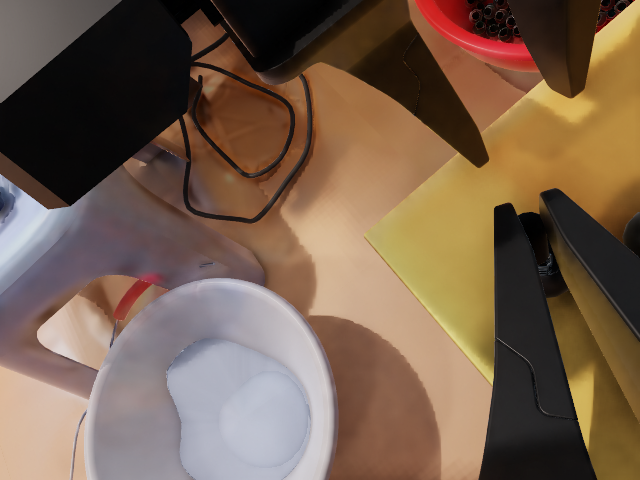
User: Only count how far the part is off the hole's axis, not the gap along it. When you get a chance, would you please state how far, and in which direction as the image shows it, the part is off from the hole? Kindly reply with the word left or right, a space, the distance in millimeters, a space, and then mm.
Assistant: left 2 mm
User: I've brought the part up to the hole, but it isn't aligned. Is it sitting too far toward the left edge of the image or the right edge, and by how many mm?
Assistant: The left edge, 2 mm
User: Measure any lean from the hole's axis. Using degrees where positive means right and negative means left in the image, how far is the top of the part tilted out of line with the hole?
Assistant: -4°
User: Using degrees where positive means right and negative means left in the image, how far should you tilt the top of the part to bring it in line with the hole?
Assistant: 4°
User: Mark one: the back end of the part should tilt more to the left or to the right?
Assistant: right
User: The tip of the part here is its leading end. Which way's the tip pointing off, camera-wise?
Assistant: Toward the camera.
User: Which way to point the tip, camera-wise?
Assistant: Away from the camera.
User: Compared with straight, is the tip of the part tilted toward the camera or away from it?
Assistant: The tip is tilted 22° toward the camera.
